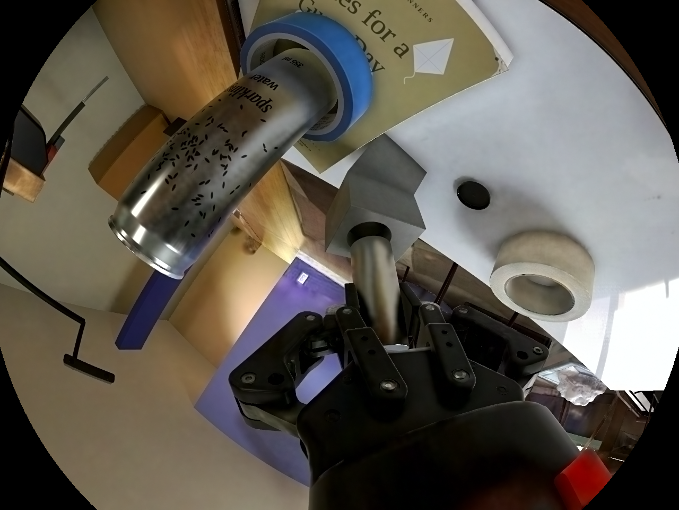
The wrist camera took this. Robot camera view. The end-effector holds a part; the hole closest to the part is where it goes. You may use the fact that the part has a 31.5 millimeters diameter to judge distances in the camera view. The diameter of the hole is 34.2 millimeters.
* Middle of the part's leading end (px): [370, 249]
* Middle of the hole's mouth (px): [369, 238]
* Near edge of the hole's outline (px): [366, 221]
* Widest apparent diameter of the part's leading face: 41 px
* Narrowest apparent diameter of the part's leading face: 24 px
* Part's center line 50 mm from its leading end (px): [379, 310]
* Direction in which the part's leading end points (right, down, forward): [-0.04, -0.81, 0.58]
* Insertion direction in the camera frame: [-0.02, -0.78, 0.62]
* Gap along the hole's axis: 5.0 mm
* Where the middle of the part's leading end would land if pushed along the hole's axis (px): [370, 244]
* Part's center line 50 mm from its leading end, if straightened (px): [377, 309]

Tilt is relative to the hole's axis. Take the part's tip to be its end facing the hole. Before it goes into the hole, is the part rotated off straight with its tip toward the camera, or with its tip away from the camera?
It's rotated with its tip toward the camera.

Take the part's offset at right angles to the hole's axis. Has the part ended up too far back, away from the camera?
Yes
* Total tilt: 2.9°
